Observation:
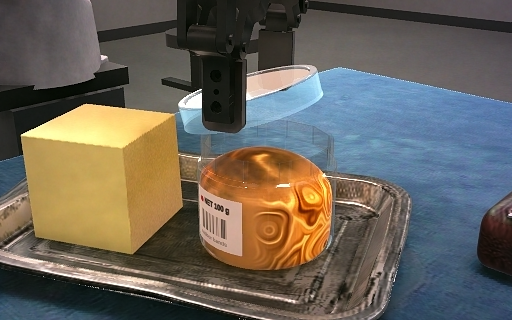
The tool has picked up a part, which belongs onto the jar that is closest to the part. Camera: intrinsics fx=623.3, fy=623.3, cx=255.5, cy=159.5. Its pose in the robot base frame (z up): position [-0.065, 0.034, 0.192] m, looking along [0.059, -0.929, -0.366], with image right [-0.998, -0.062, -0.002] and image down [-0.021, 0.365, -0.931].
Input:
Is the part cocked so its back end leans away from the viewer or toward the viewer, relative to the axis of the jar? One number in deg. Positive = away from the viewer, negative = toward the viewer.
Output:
4
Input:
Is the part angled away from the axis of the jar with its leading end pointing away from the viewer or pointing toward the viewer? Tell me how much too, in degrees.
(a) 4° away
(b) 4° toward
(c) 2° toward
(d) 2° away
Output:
b
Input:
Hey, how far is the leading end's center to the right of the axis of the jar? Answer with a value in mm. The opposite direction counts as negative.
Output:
-8.5
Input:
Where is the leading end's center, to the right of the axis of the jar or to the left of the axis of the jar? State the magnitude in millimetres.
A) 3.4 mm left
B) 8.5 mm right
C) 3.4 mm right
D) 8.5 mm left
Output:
D
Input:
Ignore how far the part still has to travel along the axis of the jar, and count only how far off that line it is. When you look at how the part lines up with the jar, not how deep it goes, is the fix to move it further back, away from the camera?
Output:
No
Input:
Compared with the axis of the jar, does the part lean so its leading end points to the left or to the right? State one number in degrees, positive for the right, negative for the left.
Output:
14
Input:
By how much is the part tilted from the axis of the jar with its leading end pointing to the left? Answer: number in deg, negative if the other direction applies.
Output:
-14
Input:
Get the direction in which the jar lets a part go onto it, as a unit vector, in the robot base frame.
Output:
[0.00, 0.00, -1.00]
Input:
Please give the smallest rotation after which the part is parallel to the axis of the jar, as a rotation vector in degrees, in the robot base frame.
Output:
[-4, -15, 0]
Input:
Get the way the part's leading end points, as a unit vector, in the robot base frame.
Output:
[-0.25, 0.06, -0.97]
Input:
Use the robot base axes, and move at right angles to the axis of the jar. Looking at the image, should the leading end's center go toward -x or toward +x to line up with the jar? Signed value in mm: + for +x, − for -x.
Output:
-8.7
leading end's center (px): (253, 109)
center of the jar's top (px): (267, 139)
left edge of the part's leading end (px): (184, 126)
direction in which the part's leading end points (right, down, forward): [0.25, 0.93, 0.28]
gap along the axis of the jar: 17.2 mm
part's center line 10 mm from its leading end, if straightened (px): (253, 93)
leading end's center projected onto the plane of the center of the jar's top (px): (253, 137)
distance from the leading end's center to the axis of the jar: 9.1 mm
